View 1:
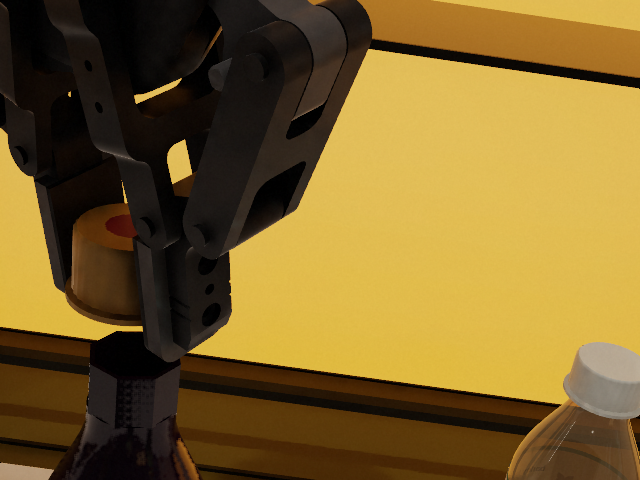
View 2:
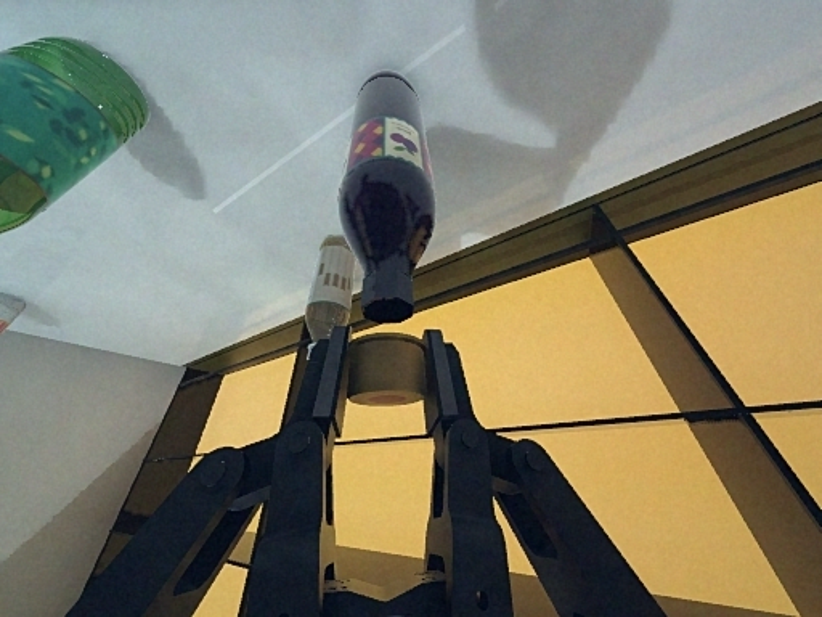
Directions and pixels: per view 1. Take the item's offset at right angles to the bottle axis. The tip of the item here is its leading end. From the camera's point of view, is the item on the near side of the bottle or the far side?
The near side.

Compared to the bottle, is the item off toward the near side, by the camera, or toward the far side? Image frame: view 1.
Toward the near side, 2.4 mm.

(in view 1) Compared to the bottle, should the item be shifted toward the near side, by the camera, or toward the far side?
Toward the far side, 2.4 mm.

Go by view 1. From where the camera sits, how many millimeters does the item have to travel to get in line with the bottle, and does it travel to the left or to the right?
2.6 mm, to the right
